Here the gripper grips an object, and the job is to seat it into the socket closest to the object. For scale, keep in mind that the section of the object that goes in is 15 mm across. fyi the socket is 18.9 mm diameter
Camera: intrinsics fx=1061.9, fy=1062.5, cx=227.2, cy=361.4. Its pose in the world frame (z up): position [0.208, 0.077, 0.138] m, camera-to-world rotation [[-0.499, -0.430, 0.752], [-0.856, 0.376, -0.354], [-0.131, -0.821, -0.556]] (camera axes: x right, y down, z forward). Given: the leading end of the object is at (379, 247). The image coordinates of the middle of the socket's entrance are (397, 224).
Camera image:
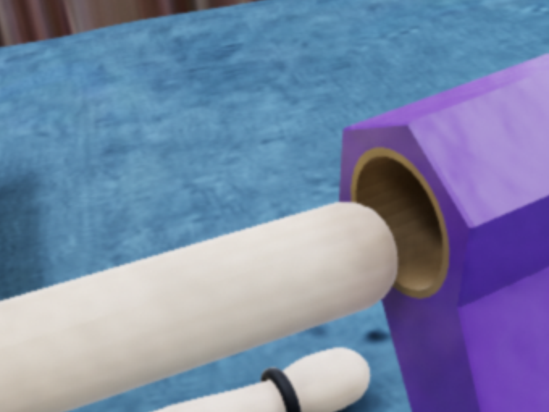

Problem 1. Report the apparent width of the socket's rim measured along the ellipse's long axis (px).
141 px
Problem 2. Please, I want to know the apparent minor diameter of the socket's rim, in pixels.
75 px
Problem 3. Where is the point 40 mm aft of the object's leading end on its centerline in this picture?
(116, 330)
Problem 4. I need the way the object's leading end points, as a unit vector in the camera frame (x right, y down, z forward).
[0.87, -0.30, 0.40]
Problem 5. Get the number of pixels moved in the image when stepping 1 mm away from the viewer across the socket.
4.0
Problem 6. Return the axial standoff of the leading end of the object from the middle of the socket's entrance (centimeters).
0.2 cm
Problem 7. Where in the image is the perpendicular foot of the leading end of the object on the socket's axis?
(387, 228)
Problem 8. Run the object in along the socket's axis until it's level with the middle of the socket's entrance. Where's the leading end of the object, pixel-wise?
(389, 242)
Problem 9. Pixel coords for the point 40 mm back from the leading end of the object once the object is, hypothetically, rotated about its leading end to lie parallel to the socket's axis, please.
(121, 355)
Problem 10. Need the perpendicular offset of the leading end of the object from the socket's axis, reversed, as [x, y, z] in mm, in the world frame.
[-2.0, 0.0, 3.6]
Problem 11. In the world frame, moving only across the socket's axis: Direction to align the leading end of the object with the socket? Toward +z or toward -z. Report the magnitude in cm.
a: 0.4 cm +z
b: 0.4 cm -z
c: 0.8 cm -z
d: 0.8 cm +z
a
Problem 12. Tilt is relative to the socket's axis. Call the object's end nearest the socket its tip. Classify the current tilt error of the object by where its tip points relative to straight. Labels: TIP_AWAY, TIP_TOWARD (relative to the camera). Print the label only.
TIP_AWAY
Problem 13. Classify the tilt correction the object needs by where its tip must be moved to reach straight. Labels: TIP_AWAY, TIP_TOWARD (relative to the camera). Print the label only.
TIP_TOWARD
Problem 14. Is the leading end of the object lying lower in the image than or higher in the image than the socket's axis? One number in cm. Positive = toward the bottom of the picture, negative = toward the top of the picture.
0.2
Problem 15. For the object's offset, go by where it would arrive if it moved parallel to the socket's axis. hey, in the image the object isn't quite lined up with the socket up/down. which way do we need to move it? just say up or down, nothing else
up
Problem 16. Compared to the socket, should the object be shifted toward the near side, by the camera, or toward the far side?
Toward the near side, 4 mm.
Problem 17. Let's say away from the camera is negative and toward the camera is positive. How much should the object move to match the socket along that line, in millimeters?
+4 mm
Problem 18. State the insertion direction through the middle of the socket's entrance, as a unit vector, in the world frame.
[0.00, -1.00, 0.00]
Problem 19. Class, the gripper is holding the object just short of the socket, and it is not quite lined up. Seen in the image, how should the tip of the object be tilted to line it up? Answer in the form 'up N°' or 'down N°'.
up 5°
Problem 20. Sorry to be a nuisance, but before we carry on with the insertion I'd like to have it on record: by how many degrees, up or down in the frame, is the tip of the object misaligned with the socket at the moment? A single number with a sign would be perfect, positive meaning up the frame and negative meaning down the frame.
-5°
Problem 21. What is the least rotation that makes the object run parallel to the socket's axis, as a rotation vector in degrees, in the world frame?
[-5, 0, 0]
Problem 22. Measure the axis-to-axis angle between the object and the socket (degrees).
5°
